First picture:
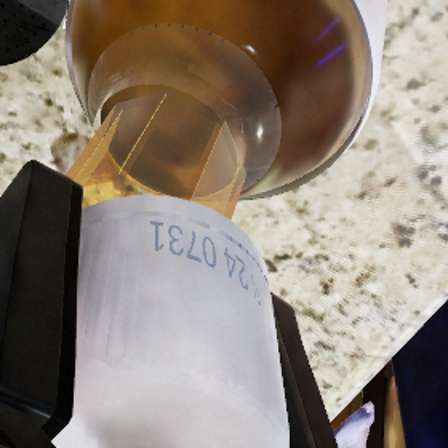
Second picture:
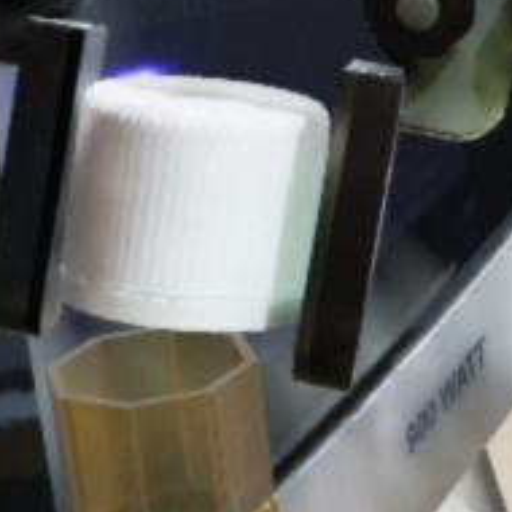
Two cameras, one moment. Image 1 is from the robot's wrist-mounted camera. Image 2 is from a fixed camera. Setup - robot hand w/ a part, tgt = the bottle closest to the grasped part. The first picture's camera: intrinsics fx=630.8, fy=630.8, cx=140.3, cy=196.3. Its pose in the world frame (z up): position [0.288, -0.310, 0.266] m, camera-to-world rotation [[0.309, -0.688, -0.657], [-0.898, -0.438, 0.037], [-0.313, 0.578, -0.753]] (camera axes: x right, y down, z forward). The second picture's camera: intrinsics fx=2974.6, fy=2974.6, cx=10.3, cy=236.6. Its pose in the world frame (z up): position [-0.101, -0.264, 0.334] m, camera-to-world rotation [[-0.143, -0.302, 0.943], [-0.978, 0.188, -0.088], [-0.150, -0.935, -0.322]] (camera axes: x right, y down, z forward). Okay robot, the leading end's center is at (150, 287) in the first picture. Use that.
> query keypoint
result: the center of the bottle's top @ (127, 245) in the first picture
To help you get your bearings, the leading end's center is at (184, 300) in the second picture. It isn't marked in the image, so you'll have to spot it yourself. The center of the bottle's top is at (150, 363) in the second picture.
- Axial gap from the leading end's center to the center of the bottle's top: 6.4 mm
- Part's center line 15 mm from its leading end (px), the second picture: (194, 176)
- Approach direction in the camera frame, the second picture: [0.15, 0.93, 0.32]
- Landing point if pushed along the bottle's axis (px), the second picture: (191, 350)
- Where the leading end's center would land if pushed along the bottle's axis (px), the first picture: (164, 255)
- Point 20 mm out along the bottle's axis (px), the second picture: (127, 205)
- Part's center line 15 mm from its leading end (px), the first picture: (142, 382)

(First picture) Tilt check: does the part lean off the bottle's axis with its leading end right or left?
Left

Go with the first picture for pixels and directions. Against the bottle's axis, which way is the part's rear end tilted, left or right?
Right

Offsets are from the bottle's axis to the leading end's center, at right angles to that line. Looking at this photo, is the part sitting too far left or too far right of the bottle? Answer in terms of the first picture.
It's sitting too far right.

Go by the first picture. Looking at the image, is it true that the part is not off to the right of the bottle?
No

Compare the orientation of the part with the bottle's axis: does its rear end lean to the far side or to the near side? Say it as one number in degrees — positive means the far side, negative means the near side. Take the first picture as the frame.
-5

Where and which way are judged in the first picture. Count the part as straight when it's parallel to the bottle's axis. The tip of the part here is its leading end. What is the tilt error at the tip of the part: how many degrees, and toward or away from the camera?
5° away from the camera
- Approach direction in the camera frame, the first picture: [0.31, -0.58, 0.75]
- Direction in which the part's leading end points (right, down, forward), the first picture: [0.07, -0.60, 0.80]
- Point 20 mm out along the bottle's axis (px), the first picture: (70, 353)
